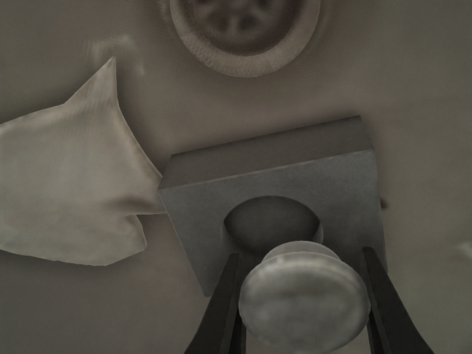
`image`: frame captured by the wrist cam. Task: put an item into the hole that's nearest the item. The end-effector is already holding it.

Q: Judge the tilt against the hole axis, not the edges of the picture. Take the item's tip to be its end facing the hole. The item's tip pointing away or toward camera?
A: away

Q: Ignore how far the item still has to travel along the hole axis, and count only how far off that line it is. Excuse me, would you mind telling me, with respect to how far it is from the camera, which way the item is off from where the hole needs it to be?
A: Too far from the camera

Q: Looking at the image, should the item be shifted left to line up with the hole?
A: Yes

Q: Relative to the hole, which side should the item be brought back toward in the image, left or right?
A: Left
